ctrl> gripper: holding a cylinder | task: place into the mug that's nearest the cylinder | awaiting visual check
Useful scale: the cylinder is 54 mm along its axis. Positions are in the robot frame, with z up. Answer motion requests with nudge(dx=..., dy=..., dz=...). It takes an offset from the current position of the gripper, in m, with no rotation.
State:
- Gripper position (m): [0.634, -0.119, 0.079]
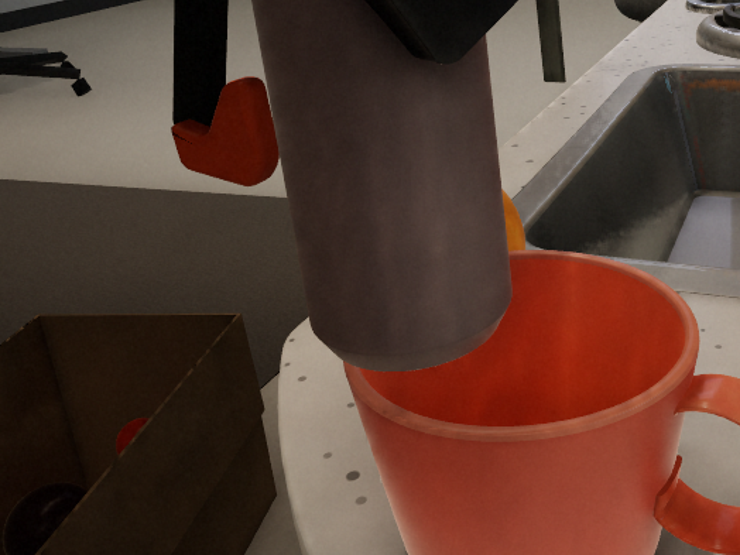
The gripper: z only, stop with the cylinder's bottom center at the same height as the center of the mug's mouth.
nudge(dx=0.000, dy=0.000, dz=-0.013)
